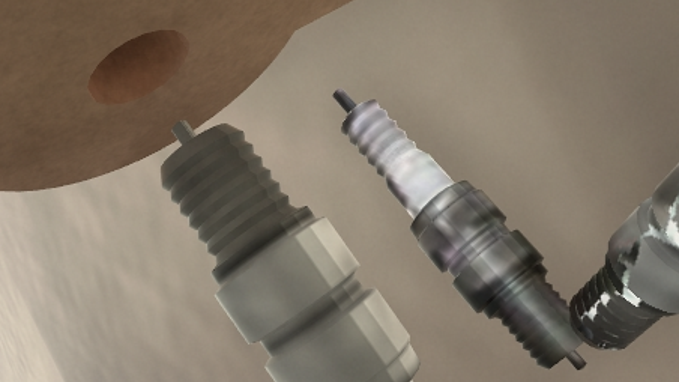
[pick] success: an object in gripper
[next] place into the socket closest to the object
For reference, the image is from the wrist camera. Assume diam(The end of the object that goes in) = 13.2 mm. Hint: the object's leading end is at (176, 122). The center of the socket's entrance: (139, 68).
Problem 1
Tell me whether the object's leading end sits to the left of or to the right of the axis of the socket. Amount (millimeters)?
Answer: 0 mm
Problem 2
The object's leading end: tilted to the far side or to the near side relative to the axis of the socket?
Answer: near side
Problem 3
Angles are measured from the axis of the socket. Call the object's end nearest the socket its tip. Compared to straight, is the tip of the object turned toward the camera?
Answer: Yes
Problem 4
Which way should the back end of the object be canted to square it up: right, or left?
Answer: It should be canted left.
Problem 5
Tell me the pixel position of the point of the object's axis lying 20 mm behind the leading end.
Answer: (262, 243)
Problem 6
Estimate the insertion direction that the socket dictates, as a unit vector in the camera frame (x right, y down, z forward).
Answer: [-0.54, -0.83, 0.16]
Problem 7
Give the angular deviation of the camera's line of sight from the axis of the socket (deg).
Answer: 62
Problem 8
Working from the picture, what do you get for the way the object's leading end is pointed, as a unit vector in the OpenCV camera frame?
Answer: [-0.58, -0.82, 0.00]
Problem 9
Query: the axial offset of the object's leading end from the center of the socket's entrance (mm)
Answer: 9
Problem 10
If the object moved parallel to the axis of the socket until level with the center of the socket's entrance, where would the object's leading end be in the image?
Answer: (142, 68)
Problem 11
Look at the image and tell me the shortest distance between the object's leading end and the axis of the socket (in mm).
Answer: 0
